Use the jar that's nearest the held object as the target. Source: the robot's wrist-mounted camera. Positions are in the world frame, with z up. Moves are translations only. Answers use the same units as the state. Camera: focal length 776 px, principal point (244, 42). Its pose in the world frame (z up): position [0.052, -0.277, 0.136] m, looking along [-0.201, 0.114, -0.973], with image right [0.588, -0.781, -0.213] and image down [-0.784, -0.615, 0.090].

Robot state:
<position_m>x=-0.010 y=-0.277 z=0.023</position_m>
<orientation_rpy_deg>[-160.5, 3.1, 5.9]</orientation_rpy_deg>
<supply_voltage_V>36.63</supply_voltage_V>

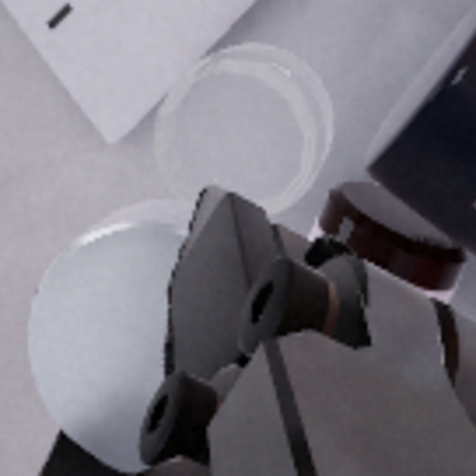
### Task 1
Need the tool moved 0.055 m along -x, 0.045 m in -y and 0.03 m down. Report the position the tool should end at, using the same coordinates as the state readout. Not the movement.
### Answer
x=-0.065 y=-0.322 z=-0.007

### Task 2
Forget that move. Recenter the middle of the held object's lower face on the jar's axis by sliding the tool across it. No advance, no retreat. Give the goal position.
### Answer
x=0.004 y=-0.266 z=0.023
